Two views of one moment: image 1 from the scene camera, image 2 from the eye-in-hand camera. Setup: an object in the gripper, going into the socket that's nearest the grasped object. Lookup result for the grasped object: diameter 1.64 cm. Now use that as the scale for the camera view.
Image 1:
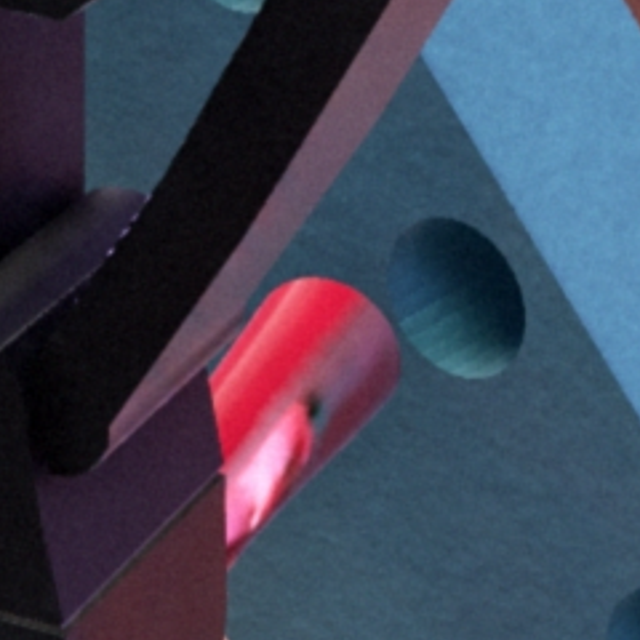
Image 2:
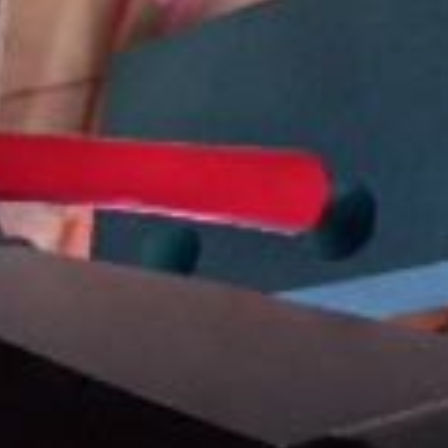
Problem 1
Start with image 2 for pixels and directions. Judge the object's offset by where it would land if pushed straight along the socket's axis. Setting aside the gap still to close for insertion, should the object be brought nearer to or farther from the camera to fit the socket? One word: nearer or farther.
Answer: farther
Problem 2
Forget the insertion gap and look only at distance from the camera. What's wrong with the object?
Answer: Too close to the camera.
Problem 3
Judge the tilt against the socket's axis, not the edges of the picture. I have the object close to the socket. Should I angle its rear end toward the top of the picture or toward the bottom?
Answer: Top
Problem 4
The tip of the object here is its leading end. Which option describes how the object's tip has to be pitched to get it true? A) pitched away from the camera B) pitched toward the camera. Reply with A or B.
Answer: A
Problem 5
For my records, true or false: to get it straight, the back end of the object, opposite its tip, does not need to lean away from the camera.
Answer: True
